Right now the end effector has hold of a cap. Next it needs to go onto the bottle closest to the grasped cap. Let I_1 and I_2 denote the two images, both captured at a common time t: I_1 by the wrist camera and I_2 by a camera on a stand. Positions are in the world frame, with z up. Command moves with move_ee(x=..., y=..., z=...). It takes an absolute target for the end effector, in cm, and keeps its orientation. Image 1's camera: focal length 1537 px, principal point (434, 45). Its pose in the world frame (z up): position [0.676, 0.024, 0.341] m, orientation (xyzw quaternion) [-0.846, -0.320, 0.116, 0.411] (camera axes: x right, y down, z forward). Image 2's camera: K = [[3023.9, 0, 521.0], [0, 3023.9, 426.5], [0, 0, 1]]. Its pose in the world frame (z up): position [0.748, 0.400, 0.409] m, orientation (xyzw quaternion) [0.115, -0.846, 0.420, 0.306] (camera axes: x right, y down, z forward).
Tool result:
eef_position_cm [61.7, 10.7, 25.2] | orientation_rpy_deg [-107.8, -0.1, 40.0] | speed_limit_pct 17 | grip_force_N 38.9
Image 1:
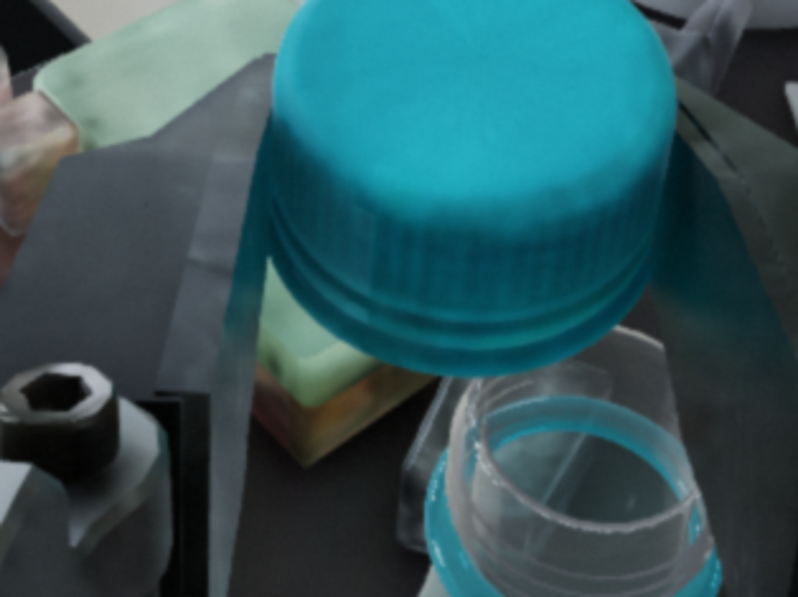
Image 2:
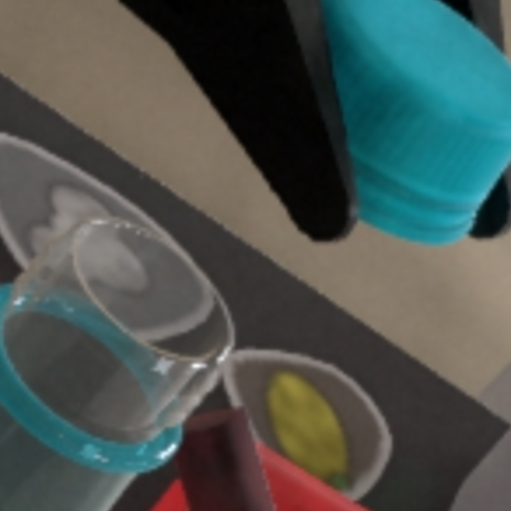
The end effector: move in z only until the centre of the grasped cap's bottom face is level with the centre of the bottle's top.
move_ee(x=61.7, y=10.7, z=22.6)
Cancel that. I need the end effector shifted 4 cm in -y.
move_ee(x=61.7, y=6.7, z=25.2)
